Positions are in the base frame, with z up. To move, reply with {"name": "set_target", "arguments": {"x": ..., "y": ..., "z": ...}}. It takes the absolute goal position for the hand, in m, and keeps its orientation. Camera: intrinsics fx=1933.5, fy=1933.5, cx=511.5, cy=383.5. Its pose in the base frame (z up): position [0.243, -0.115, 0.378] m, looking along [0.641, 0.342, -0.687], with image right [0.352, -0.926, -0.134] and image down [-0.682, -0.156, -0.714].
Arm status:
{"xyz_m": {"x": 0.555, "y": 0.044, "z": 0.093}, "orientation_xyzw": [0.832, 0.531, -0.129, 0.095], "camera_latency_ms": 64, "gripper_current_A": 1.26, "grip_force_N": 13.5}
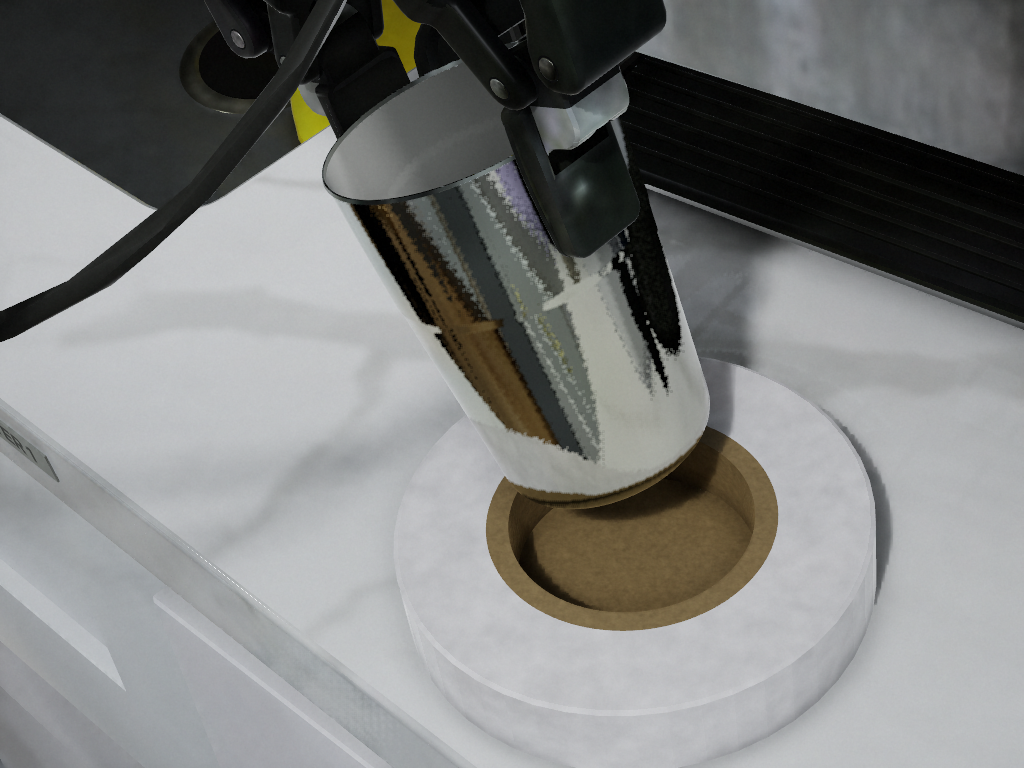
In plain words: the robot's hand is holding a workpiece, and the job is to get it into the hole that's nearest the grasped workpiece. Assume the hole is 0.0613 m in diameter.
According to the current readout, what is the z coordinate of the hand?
0.093 m
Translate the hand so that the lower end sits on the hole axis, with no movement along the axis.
{"name": "set_target", "arguments": {"x": 0.542, "y": 0.036, "z": 0.093}}
